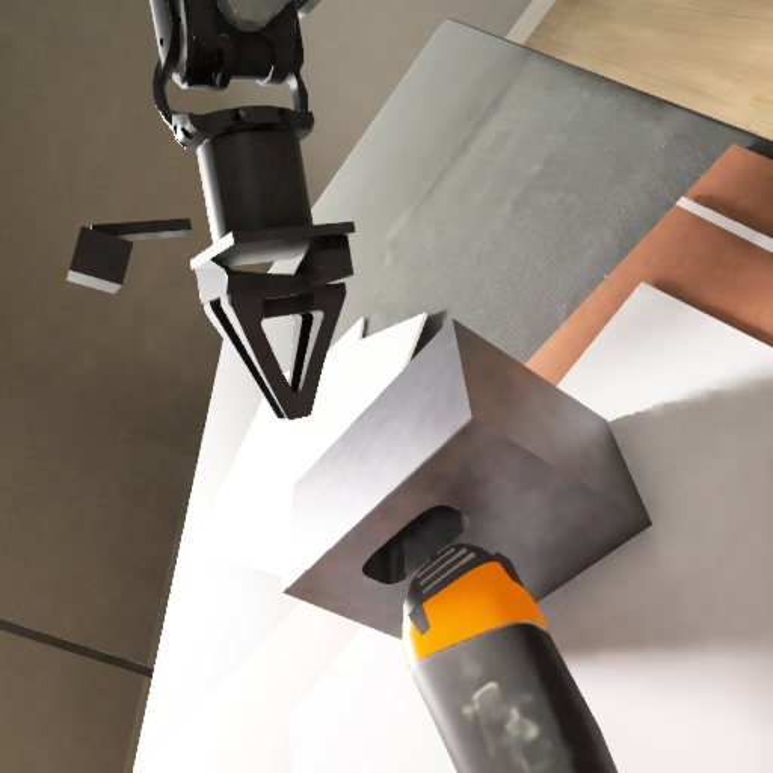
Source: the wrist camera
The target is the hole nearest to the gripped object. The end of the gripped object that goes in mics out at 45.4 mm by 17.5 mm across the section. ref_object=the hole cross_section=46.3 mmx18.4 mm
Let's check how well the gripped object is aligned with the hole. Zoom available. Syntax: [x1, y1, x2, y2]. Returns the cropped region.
[260, 373, 660, 773]
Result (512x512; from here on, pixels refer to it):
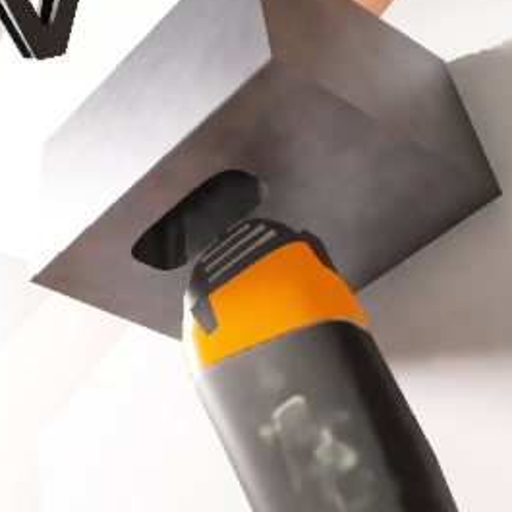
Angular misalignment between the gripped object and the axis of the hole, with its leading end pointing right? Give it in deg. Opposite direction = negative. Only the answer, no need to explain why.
-12.5
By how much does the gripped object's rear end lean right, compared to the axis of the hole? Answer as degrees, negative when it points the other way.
12.5
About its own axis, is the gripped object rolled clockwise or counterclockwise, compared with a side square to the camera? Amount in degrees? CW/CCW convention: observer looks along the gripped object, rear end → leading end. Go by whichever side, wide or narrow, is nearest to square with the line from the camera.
Counterclockwise, 27.2°
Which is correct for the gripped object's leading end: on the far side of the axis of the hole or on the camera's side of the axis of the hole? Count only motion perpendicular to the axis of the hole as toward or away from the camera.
Far side
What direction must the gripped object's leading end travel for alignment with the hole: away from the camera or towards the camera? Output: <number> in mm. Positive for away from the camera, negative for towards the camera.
-3.6
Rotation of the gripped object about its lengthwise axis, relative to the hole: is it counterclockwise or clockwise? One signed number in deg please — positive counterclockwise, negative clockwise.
-9.1
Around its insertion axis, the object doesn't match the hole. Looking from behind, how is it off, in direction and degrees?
Clockwise by 9.1°
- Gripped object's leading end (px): (233, 245)
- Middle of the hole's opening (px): (196, 222)
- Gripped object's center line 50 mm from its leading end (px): (302, 418)
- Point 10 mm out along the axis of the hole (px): (199, 252)
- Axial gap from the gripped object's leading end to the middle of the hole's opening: 6.0 mm
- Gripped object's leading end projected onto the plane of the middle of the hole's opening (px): (231, 227)
